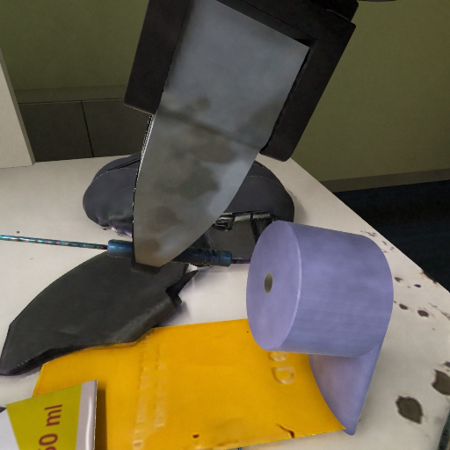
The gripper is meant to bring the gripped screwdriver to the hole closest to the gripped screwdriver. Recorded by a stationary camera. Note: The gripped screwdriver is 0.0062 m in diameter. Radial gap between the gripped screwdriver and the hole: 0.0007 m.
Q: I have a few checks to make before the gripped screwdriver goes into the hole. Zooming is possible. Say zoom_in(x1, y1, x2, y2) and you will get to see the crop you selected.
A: zoom_in(130, 180, 280, 330)
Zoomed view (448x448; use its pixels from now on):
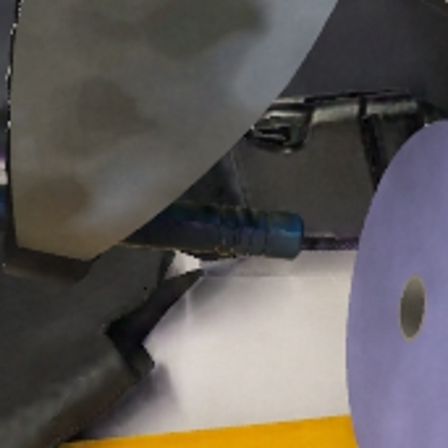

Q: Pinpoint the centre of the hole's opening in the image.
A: (411, 307)

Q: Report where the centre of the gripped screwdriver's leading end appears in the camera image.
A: (298, 236)

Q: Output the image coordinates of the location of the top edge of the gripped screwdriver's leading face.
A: (300, 212)

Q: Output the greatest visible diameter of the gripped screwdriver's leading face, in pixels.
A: 48 px

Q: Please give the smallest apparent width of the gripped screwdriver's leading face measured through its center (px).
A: 13 px

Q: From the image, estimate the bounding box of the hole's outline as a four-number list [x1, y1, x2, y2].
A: [400, 278, 424, 337]

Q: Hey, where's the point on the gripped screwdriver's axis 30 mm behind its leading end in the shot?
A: (62, 214)

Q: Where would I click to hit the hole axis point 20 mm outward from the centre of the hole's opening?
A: (263, 288)

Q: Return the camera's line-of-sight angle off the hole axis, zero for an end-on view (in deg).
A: 67°

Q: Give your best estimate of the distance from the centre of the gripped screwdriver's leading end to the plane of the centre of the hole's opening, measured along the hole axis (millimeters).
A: 15 mm

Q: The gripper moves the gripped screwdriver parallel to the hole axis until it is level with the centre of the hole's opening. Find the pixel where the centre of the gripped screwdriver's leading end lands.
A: (407, 252)

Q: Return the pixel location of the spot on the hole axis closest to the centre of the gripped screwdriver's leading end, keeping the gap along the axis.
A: (299, 293)

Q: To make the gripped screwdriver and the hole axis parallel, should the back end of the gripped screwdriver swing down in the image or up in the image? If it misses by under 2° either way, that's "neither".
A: Up

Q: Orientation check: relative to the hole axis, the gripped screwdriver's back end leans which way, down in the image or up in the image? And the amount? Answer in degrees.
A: Down, 3°

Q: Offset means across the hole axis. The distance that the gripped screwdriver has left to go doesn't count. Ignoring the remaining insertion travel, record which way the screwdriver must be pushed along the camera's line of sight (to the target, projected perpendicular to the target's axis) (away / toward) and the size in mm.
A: Toward, 4 mm

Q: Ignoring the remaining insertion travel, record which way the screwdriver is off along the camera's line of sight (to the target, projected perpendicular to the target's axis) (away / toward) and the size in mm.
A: Away, 4 mm

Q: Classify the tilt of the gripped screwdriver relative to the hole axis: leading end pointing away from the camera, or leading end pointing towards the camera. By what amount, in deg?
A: Towards, 1°

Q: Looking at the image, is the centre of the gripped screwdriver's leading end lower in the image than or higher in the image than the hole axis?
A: Higher

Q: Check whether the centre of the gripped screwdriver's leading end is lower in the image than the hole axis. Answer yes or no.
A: No
